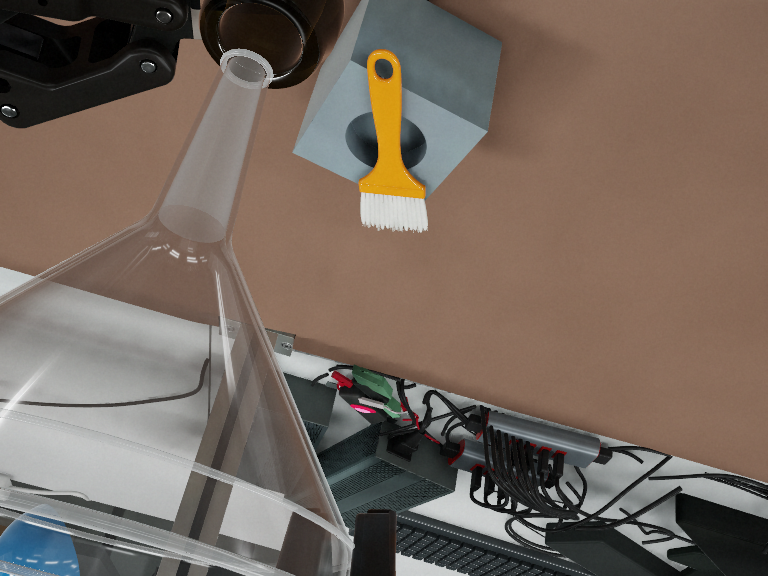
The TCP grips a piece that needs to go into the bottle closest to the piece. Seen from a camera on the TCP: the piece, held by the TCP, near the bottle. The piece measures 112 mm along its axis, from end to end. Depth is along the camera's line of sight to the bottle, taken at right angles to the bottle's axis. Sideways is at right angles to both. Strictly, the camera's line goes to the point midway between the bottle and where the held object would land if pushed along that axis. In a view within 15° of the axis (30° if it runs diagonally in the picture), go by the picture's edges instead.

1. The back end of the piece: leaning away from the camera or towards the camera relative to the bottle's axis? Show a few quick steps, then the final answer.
Leading end at (247, 66)
50 mm back along its center line: (180, 254)
If it were straight, that would be at (177, 236)
The difference has a component of 17.1 px away from the camera
At about 2.78 px/mm, that's 17.1 / 2.78 = 6.2 mm
Its back end leans asin(6.2 / 50) = 7° that way, so its leading end points towards the camera
Answer: away
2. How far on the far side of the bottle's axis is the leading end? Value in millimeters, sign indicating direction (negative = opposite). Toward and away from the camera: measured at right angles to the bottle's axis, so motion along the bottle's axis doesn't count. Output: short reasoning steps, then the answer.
Leading end at (247, 66), bottle at (259, 42)
Gap along the axis ≈ 5.5 mm
Pushed straight in, it lands at (254, 50)
Its miss has a component of 10.1 px away from the camera
Scale that way ≈ 3.24 px/mm
Offset = 10.1 / 3.24 = 3.1 mm
Answer: 3.1
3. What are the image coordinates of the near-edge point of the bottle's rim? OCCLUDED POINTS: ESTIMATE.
(272, 10)
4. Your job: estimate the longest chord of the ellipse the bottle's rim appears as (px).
91 px
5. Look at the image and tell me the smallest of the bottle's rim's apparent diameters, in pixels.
66 px
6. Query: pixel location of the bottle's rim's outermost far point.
(247, 71)
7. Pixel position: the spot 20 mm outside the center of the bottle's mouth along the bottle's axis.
(234, 102)
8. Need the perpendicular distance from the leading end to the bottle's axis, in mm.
3.1 mm
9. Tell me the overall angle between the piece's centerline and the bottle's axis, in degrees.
7 degrees
